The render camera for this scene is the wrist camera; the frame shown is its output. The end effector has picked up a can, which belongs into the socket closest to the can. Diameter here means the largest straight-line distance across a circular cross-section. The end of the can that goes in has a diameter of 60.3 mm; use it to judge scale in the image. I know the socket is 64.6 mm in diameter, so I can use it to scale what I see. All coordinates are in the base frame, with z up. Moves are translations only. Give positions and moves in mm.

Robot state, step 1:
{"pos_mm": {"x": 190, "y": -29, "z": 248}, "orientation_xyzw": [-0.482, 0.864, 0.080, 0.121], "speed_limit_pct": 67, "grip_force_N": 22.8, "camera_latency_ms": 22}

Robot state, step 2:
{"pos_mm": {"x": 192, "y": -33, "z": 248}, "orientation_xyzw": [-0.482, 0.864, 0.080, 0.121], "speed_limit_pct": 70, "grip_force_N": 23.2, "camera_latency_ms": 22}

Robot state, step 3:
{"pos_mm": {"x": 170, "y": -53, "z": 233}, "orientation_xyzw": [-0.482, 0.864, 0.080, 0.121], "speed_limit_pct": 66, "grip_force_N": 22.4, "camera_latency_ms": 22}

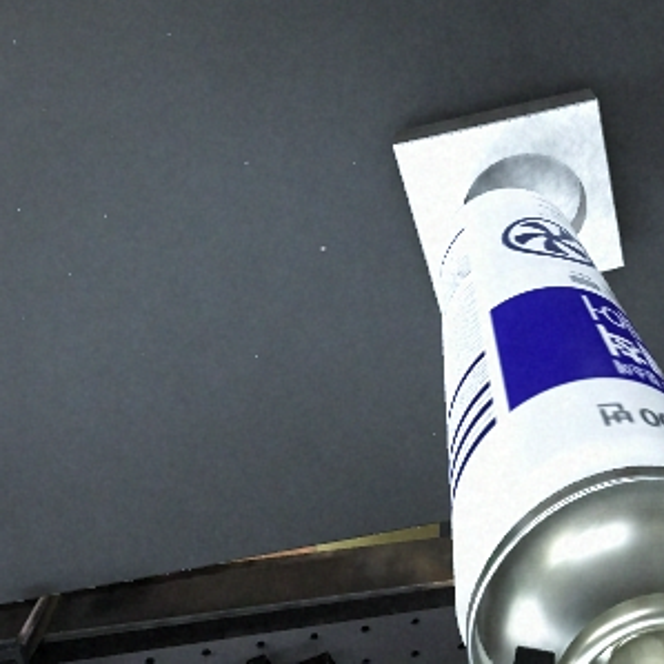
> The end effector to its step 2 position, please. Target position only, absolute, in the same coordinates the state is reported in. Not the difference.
{"x": 192, "y": -33, "z": 248}
